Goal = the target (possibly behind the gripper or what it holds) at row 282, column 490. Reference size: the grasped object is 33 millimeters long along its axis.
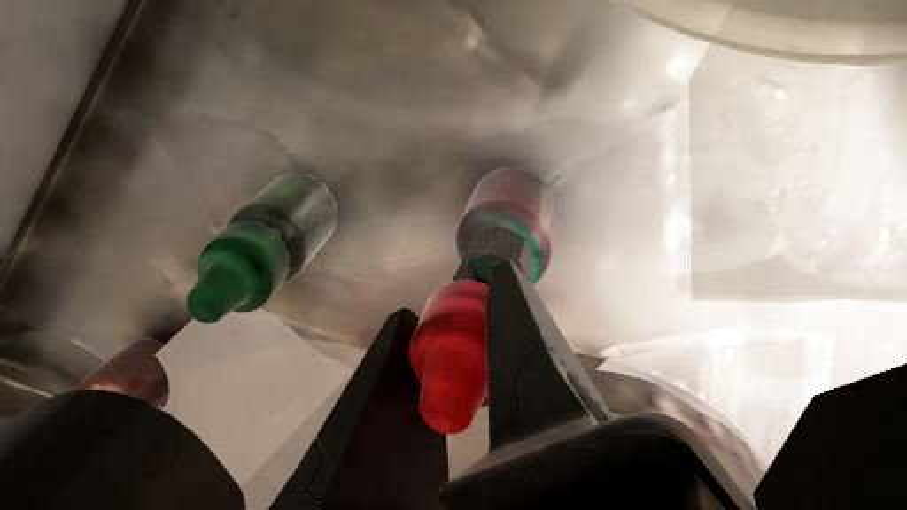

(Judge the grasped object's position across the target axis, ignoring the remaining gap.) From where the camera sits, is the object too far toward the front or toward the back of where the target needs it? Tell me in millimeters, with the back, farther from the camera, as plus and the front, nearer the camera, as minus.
+2 mm
